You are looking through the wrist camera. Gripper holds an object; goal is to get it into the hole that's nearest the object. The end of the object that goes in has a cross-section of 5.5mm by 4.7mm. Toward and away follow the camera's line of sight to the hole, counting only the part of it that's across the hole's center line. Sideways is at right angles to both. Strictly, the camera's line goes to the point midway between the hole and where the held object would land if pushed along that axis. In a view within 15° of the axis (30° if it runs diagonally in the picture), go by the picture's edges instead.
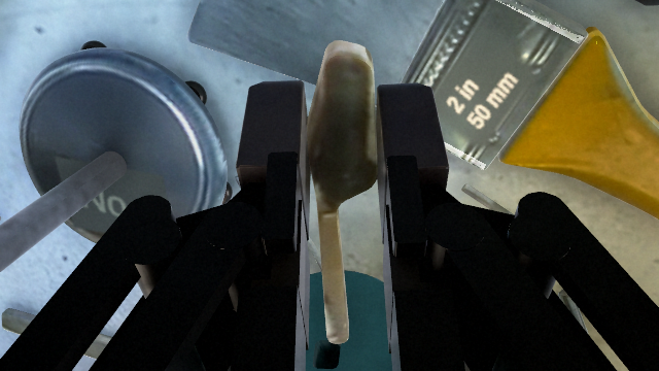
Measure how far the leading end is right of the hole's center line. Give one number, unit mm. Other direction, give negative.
+4.6
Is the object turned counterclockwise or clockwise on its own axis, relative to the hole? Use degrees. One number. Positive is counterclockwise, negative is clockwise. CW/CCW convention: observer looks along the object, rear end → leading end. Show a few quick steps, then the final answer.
Across its leading end, its midline runs from [327, 335] to [348, 334]
Matched to the hole, that would run from [327, 334] to [348, 336]
So it's rolled about 9° counterclockwise
So: +9
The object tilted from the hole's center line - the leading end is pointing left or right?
left
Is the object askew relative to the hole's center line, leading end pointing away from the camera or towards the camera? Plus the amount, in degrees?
8 degrees towards
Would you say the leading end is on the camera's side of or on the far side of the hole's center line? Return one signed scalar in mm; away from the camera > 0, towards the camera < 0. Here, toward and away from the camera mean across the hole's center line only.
-12.4
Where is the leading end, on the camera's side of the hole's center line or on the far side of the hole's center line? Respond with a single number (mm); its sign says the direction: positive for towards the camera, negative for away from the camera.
+12.4
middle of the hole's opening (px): [326, 354]
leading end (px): [338, 335]
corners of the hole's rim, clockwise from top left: [315, 339], [341, 340], [337, 369], [311, 368]
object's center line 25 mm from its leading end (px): [331, 251]
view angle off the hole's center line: 26 degrees
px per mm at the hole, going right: 3.8
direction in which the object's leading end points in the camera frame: [0.06, 0.79, 0.62]
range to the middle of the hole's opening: 16.6 cm
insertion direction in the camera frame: [0.23, 0.60, 0.77]
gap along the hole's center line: 30.2 mm
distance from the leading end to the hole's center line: 13.2 mm
